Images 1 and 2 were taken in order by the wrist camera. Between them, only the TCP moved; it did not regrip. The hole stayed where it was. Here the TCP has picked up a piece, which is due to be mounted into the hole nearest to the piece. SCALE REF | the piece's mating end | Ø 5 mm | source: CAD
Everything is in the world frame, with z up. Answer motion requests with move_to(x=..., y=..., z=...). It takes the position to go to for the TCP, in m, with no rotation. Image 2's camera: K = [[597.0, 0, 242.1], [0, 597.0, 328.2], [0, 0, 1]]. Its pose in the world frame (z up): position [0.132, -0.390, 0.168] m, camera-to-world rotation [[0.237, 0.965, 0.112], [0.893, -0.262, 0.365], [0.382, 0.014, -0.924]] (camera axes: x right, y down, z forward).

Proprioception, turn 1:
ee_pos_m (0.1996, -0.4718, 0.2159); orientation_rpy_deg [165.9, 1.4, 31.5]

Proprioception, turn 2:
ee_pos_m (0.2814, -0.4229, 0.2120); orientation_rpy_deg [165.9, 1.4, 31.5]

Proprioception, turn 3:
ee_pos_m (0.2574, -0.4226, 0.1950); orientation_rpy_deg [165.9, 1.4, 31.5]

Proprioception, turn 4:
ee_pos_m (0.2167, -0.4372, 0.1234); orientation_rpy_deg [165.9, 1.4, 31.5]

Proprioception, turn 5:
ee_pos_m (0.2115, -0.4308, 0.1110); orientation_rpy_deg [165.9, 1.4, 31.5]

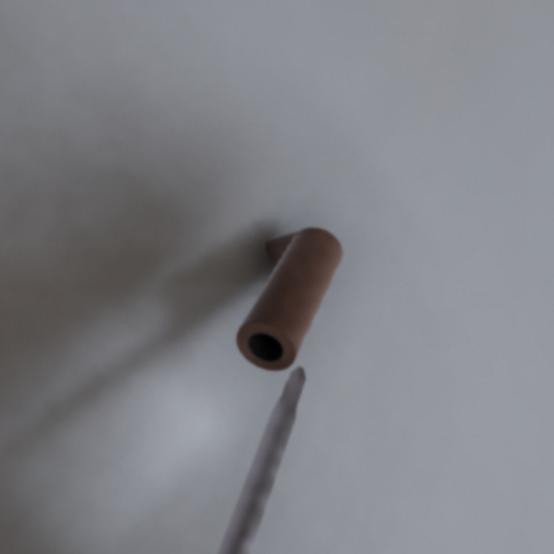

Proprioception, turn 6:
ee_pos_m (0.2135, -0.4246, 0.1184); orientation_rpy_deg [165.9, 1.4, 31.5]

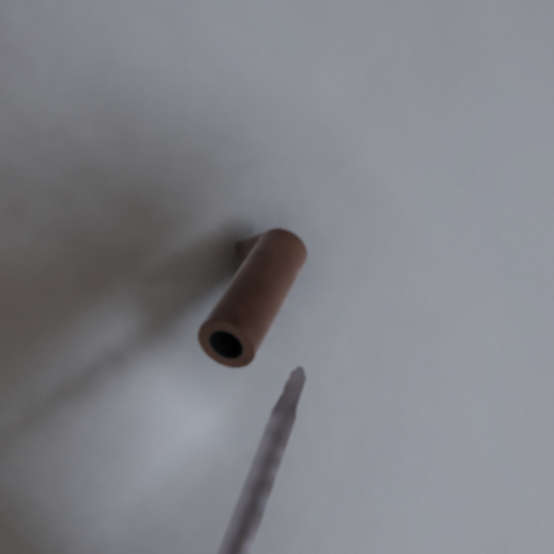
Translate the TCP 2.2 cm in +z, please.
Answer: move_to(x=0.2135, y=-0.4246, z=0.1404)

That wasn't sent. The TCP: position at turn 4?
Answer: (0.2167, -0.4372, 0.1234)
